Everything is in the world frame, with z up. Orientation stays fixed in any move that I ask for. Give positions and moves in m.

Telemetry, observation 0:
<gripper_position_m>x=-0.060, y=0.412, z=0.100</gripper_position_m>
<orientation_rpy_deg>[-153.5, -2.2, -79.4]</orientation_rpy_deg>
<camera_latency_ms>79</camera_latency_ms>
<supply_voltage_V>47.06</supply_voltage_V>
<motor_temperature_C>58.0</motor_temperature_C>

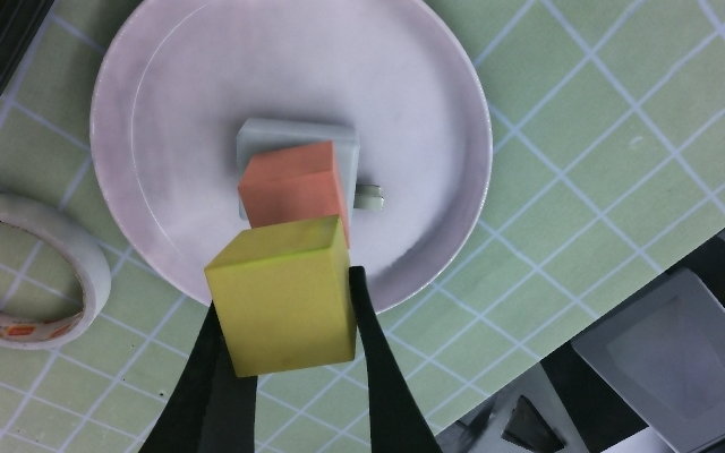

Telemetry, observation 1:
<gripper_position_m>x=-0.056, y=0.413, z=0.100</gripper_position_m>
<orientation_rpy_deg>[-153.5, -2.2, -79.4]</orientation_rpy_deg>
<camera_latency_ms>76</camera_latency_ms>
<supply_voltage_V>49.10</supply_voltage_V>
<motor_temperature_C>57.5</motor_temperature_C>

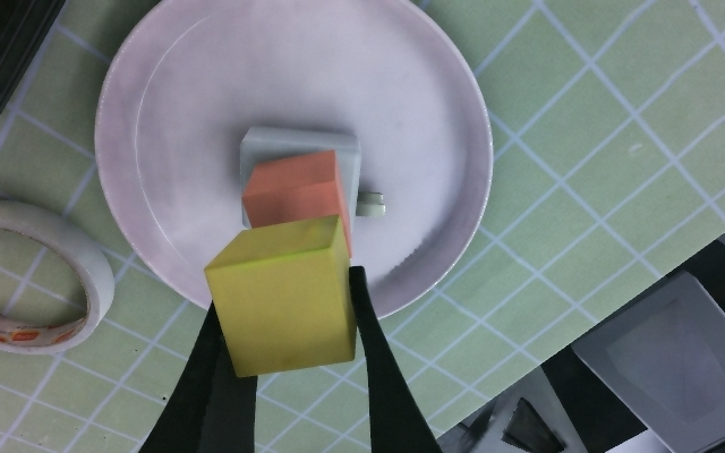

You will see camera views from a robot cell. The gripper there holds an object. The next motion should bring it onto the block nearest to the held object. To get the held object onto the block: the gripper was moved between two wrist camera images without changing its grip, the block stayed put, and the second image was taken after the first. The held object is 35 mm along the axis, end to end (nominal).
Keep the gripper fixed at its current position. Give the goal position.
x=-0.056, y=0.413, z=0.100
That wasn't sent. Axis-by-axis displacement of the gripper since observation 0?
x=0.004, y=0.001, z=0.000
